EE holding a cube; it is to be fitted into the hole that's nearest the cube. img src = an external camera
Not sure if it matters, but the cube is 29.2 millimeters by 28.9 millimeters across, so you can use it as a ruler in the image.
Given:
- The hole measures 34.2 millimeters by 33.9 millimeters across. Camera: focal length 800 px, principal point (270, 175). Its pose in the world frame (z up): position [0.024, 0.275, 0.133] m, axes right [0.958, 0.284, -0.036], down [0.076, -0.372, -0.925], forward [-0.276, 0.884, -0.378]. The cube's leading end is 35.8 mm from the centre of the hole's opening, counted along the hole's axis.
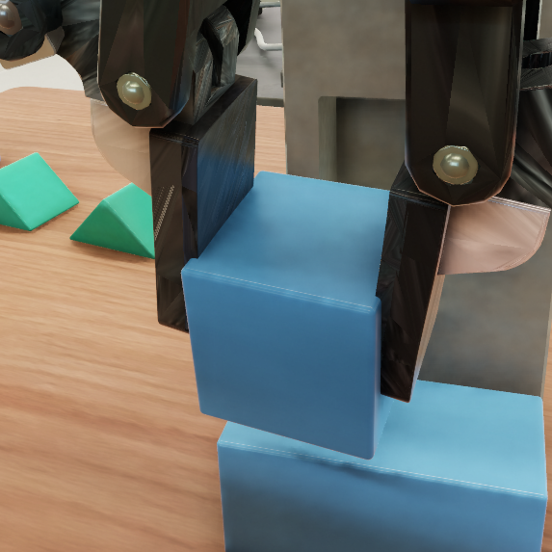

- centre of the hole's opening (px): (397, 176)
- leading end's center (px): (340, 252)
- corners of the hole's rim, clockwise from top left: (317, 95), (484, 103), (474, 256), (320, 241)
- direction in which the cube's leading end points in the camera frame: [0.38, -0.49, 0.79]
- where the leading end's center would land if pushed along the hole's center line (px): (375, 175)
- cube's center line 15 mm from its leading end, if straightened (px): (320, 295)
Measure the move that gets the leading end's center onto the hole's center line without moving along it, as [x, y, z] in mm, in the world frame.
[4.7, 0.0, 0.2]
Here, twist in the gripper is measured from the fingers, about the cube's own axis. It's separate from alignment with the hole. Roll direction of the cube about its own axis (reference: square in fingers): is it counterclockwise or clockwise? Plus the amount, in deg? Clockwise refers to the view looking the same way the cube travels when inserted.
6° counterclockwise
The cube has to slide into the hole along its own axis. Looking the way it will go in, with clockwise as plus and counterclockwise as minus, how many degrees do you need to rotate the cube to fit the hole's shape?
-2°
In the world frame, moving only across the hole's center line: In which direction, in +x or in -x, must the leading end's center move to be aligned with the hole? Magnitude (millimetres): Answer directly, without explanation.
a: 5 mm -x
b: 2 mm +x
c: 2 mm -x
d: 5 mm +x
d
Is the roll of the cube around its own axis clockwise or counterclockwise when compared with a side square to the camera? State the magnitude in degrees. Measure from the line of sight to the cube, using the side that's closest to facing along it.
23° counterclockwise
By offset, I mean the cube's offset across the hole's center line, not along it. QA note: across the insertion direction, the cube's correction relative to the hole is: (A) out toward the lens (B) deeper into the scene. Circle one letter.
A
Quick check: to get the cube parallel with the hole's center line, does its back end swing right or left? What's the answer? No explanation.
right
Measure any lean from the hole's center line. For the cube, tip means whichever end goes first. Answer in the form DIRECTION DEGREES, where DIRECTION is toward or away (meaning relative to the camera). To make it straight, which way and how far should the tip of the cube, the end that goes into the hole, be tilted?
away 10
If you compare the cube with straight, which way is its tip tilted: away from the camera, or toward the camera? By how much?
Toward the camera, 10 degrees
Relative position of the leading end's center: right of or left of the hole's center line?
left
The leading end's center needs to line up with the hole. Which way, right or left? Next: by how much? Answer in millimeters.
4 mm right
